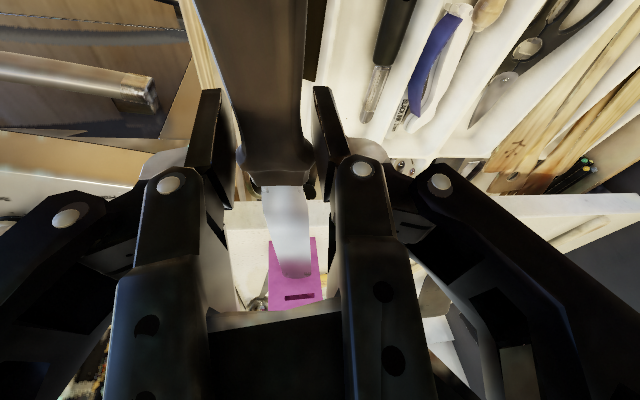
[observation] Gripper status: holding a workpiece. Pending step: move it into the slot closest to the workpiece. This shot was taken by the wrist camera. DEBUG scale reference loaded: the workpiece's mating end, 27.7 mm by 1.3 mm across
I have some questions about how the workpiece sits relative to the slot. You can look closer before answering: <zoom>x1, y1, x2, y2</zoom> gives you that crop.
<zoom>260, 210, 360, 310</zoom>
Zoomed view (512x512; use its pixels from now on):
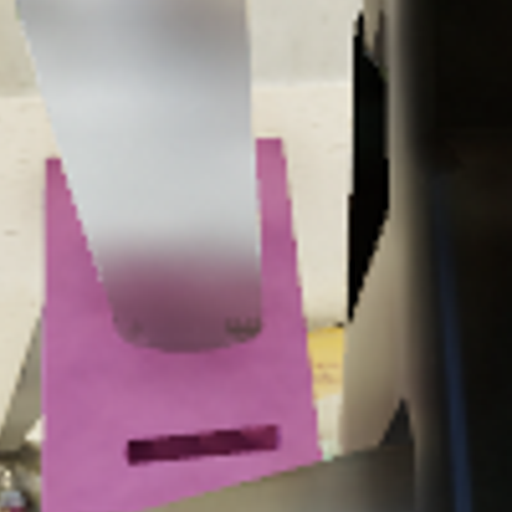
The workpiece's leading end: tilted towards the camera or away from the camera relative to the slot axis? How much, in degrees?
0°
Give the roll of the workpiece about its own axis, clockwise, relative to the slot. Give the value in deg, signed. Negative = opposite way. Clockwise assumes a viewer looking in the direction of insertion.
4
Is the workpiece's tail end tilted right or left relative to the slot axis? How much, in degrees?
Left, 1°
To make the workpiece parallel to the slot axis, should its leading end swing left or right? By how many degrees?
Left, 1°
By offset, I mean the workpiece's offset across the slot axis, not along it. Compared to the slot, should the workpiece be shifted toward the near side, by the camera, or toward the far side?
Toward the near side, 13.0 mm.
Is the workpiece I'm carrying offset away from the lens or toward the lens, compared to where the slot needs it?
It's offset away from the lens.
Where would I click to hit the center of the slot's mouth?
(203, 444)
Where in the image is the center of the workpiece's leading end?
(192, 349)
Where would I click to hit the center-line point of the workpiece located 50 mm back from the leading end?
(179, 248)
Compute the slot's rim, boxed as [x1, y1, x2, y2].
[125, 424, 281, 465]
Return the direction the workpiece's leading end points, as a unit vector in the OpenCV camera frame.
[-0.03, 0.59, 0.81]
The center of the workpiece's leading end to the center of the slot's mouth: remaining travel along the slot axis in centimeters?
Hard to tell when looking along the axis: roughly 0.00 to 2.60 cm. A look from the side would settle it.
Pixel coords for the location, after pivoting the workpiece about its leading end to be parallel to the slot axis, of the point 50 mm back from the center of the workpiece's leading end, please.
(185, 248)
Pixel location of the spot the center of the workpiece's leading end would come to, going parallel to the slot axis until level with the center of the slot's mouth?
(194, 380)
